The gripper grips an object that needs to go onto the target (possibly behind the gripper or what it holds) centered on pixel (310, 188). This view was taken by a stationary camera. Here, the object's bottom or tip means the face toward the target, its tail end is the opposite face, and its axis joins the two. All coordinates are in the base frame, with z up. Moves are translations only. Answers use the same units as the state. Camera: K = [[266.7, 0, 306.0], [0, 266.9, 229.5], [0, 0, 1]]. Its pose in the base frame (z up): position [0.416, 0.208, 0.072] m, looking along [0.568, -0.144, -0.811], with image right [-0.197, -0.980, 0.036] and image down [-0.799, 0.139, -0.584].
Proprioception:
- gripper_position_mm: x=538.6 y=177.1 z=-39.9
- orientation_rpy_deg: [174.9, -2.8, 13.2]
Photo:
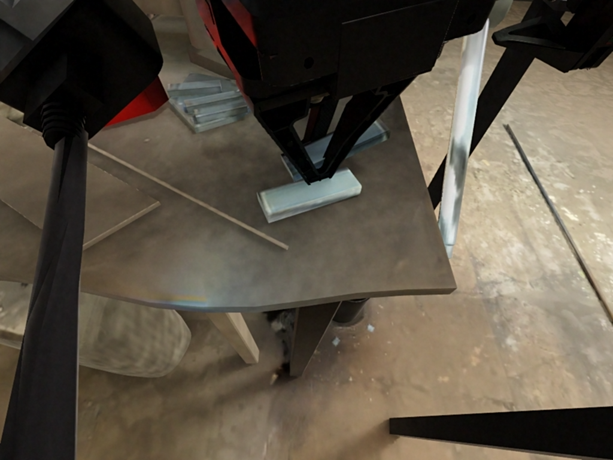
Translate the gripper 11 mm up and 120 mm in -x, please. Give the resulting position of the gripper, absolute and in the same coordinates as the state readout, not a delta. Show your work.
Now at x=538.6 y=177.1 z=-39.9
Move by x=-120.0 y=0.0 z=11.0
x: 538.6 - 120.0 = 418.6
y: 177.1 + 0.0 = 177.1
z: -39.9 + 11.0 = -28.9
Answer: x=418.6 y=177.1 z=-28.9
